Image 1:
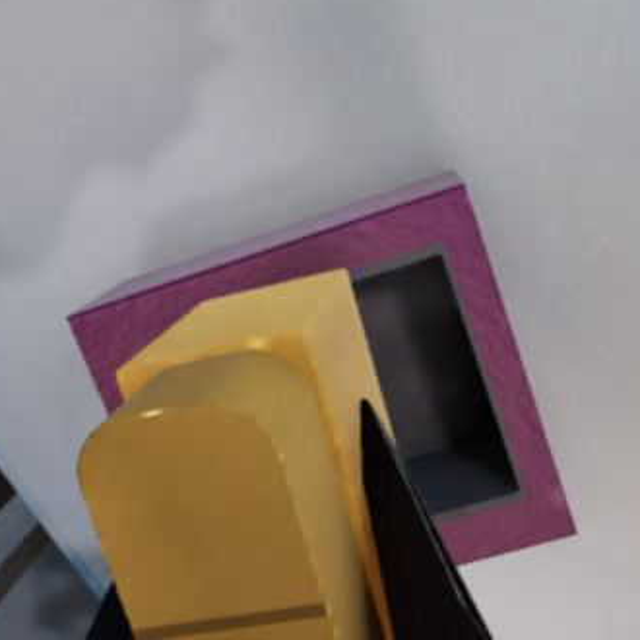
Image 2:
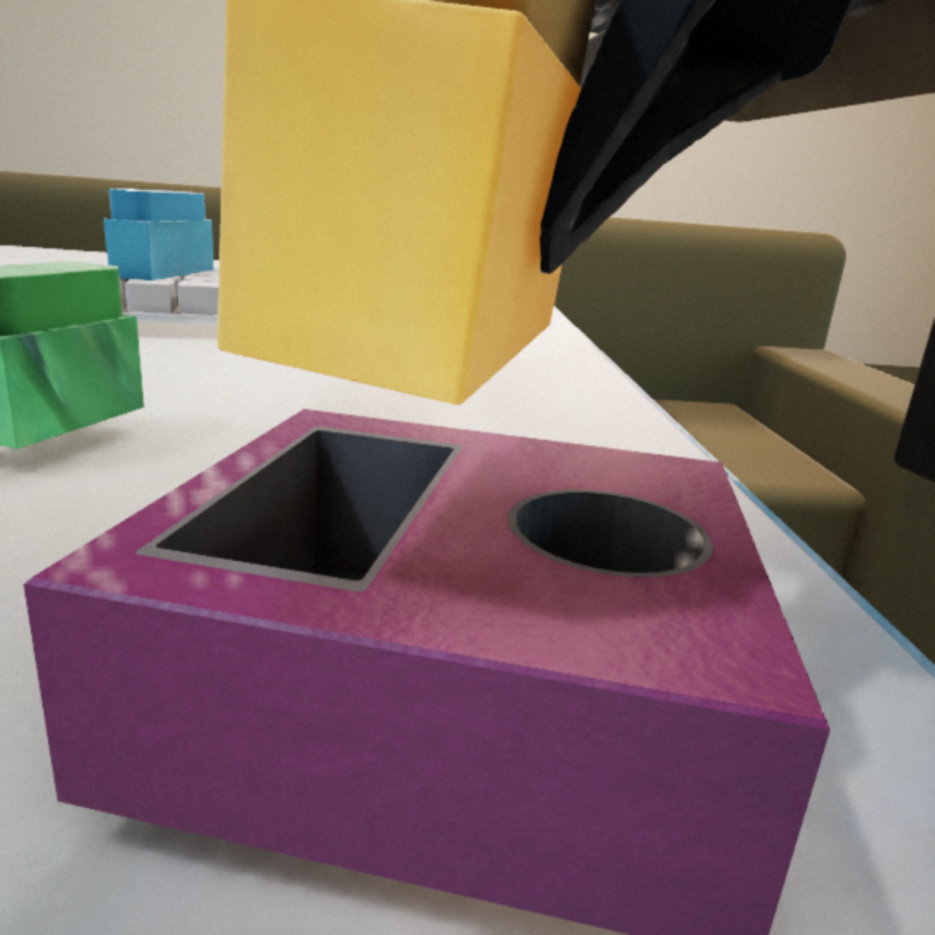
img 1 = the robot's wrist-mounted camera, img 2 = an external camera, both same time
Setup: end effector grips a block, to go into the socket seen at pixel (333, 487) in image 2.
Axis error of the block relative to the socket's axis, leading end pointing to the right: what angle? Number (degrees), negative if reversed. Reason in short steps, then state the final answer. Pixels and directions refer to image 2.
Leading end at (420, 335)
30 mm back along its center line: (448, 121)
If it were straight, that would be at (431, 119)
The difference has a component of 16.6 px to the right
At about 7.22 px/mm, that's 16.6 / 7.22 = 2.3 mm
Its rear end leans asin(2.3 / 30) = 4° that way, so its leading end points to the left
=> -4

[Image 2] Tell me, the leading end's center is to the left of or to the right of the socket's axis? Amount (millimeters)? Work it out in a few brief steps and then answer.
Leading end at (420, 335), socket at (333, 487)
Gap along the axis ≈ 32.7 mm
Pushed straight in, it lands at (410, 529)
Its miss has a component of 78.0 px to the right
Scale that way ≈ 5.64 px/mm
Offset = 78.0 / 5.64 = 13.8 mm
=> 13.8 mm right

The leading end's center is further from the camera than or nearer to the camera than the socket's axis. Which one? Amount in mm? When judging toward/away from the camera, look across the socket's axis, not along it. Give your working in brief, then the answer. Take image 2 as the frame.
Image 2: leading end at (420, 335), socket at (333, 487)
Image 1: leading end at (314, 428), socket at (417, 395)
Let g be the gap along the axis, d the offset away from image 2's camera, and s the offset to the right in image 2
s ≈ 13.8 mm
In image 2 it looks 23.4 mm out along the axis: 0.93 g + 0.38 d - 0.02 s = 23.4
In image 1 it looks 5.8 mm out along the axis: 0.38 g + 0.77 d + 0.51 s = 5.8
Solving: g = 32.7 mm, d = -17.8 mm
=> 17.8 mm nearer

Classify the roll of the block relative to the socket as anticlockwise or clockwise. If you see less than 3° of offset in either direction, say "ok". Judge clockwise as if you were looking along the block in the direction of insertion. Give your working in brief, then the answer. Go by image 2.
Across its leading end, its midline runs from (328, 315) to (517, 355)
Matched to the socket, that would run from (325, 316) to (518, 354)
So it's rolled about 4° clockwise
=> Clockwise

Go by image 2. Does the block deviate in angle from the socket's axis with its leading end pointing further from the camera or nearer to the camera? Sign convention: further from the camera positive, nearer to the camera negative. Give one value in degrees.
2

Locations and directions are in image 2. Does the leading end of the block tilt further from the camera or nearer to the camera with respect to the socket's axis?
Further
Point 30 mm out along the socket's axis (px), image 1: (420, 451)
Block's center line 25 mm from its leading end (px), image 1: (285, 492)
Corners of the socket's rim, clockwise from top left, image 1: (310, 295), (441, 253), (520, 491), (395, 525)
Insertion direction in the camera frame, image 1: [0.07, -0.20, 0.98]
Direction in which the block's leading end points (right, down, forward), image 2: [-0.15, 0.92, 0.37]
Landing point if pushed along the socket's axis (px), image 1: (329, 371)
